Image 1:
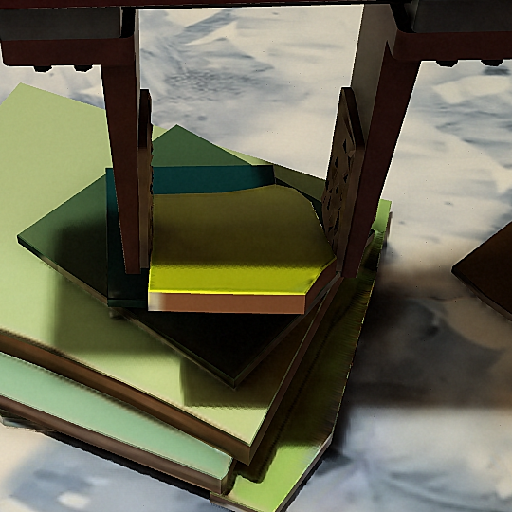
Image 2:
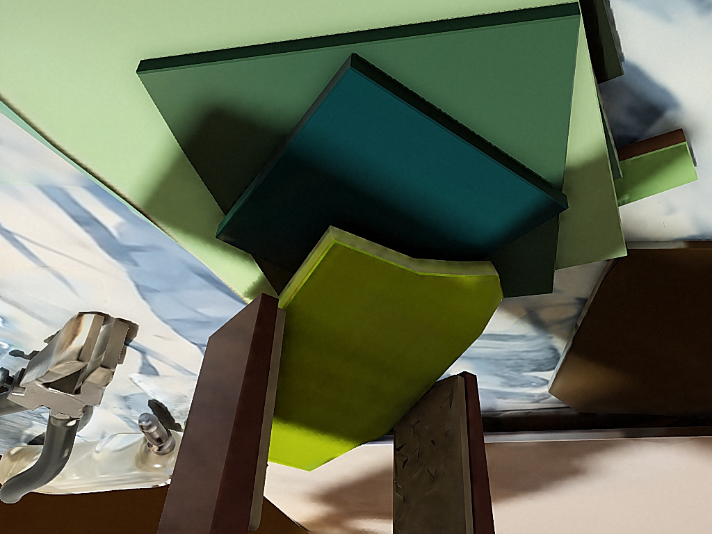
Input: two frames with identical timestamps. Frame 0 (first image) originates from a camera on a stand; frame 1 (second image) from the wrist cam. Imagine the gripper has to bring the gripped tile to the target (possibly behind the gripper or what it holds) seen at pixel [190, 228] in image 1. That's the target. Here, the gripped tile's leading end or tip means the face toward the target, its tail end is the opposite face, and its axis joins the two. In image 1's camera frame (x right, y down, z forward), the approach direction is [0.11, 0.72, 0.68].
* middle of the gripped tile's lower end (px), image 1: (237, 248)
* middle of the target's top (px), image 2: (373, 223)
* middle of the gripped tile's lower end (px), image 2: (345, 352)
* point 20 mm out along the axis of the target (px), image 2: (368, 309)
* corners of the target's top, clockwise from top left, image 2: (351, 66), (572, 209), (388, 318), (199, 236)
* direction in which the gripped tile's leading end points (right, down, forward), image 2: [-0.17, -0.60, 0.78]
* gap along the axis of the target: 16.0 mm
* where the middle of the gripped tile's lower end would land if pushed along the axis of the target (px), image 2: (351, 290)
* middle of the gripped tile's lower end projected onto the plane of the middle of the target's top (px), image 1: (234, 290)

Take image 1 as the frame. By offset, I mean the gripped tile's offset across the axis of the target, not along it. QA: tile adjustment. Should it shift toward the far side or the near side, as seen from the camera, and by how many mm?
Far side, 22.8 mm

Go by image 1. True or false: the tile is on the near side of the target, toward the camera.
True

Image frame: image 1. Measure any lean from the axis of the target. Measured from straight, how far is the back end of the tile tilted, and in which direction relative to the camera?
22°, away from the camera

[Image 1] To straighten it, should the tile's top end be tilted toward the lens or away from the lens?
Toward the lens, 22 degrees.

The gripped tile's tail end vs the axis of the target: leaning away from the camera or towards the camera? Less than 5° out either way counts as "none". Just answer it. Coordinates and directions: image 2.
towards

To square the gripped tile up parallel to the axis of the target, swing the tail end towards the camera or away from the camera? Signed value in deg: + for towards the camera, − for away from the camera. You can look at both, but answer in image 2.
-18
